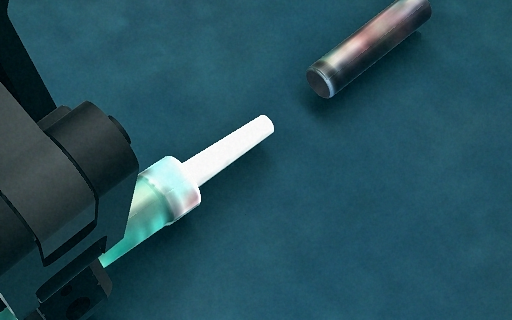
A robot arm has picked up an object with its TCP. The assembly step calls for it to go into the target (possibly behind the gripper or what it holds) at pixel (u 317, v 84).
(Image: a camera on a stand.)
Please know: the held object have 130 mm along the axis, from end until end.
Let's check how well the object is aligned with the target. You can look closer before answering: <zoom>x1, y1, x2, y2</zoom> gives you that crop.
<zoom>130, 0, 350, 220</zoom>
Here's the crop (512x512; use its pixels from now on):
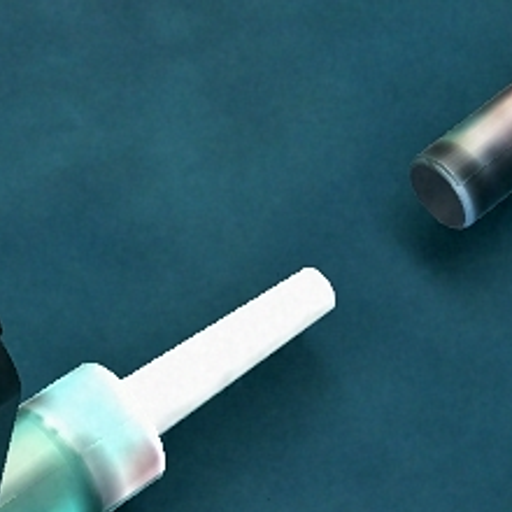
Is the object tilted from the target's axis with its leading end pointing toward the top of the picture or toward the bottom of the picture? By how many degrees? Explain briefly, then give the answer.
Leading end at (319, 288)
30 mm back along its center line: (128, 416)
If it were straight, that would be at (132, 434)
The difference has a component of 16.4 px toward the top of the picture
At about 8.57 px/mm, that's 16.4 / 8.57 = 1.9 mm
Its back end leans asin(1.9 / 30) = 4° that way, so its leading end points toward the bottom of the picture
=> down, 4°
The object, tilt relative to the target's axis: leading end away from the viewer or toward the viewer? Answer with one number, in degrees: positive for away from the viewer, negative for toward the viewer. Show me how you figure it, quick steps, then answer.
If it were straight, the object would be seen about 68° from end-on
It's seen about 63° from end-on
Its back end leans 68 - 63 = 5° toward the viewer, so its leading end points away from the viewer
=> +5
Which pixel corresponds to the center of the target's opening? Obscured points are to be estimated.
(436, 195)
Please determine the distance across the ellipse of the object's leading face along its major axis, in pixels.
49 px
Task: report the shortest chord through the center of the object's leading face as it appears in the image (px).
23 px
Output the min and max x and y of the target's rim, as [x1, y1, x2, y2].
[411, 164, 462, 226]
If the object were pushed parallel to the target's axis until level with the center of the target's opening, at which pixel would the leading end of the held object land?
(437, 195)
